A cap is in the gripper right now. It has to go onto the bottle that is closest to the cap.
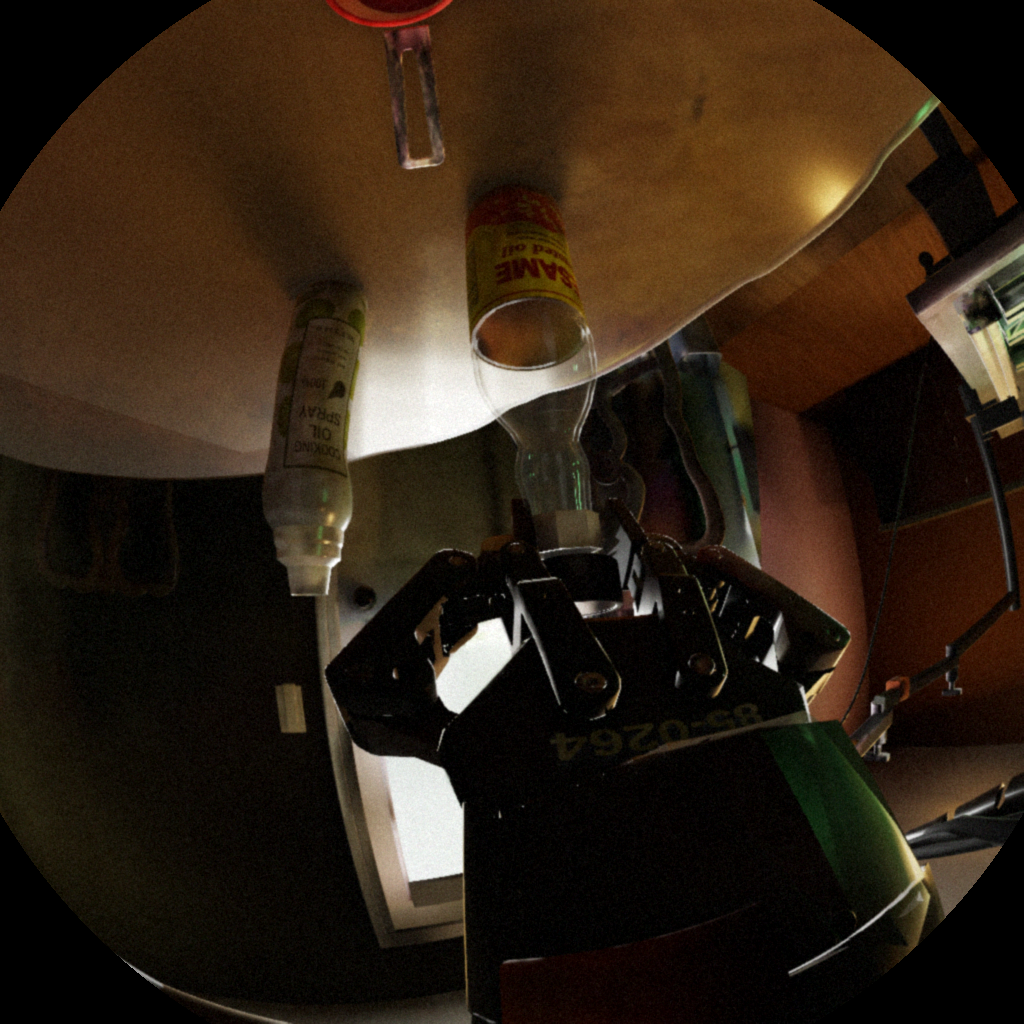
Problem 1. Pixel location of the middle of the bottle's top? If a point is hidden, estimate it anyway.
(563,553)

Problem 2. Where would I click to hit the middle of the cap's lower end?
(572,566)

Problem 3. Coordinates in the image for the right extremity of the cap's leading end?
(618,561)

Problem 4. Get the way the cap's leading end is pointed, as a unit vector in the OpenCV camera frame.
[-0.04, -0.91, 0.41]

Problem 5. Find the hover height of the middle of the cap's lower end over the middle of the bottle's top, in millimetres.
5.4 mm

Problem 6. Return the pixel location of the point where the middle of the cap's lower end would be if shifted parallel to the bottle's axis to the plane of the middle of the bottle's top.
(570,552)

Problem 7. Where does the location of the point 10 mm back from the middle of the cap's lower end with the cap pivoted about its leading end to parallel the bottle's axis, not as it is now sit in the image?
(575,592)

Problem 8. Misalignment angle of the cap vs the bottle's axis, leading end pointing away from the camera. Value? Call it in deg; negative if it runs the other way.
11

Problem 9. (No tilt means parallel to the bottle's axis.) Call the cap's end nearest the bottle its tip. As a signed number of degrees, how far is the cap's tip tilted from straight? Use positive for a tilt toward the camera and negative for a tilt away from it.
-11°

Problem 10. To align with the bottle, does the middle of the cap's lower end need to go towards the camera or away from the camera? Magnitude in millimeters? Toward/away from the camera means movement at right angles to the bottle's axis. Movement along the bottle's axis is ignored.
Hard to tell from this view: somewhere between 3.0 mm towards and 11.0 mm away. I'd look again from closer, or from another side.

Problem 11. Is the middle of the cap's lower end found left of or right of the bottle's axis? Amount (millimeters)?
Right, 2.7 mm

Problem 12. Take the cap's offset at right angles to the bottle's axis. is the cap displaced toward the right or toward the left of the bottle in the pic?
toward the right
